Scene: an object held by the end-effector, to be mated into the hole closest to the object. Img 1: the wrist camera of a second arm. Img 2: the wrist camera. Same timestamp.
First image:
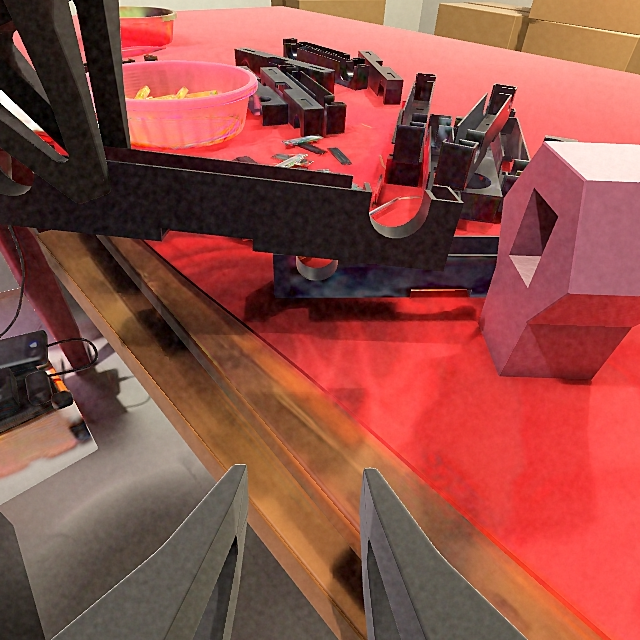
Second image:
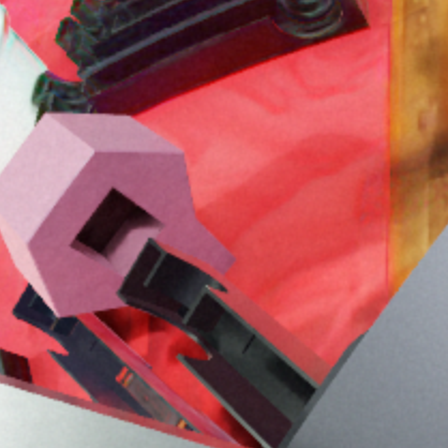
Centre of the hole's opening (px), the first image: (530, 238)
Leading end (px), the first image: (446, 228)
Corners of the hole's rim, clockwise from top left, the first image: (534, 187), (558, 216), (527, 288), (508, 255)
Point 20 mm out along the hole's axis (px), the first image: (483, 236)
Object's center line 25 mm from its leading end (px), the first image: (387, 222)
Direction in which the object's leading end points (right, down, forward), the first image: [0.99, 0.10, 0.07]
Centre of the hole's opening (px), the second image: (119, 234)
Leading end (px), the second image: (163, 277)
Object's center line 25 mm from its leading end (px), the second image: (200, 312)
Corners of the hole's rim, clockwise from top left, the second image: (112, 187), (165, 225), (125, 278), (68, 246)
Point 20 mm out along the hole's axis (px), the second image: (145, 258)
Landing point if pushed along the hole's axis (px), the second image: (114, 233)
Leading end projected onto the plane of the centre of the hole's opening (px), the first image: (532, 232)
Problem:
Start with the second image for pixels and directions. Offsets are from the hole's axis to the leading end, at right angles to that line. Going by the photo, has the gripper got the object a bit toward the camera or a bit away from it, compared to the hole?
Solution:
A bit toward the camera, 2.4 mm.
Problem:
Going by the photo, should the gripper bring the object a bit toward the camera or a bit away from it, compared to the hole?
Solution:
A bit away from the camera, 2.4 mm.
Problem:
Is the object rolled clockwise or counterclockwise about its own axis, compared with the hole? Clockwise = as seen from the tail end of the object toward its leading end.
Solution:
Counterclockwise
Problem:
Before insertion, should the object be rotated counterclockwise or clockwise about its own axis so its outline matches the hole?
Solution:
Clockwise
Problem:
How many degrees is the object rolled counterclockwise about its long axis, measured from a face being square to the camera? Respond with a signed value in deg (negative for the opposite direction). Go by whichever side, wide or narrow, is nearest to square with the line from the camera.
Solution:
15
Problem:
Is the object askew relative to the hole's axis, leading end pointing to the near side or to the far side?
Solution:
Far side
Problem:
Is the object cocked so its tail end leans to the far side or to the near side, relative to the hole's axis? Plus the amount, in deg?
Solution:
5° to the near side
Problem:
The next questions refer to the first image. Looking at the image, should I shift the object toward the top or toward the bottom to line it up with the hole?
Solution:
Shift it toward the bottom of the image.
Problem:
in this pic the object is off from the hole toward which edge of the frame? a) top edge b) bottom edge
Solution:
a
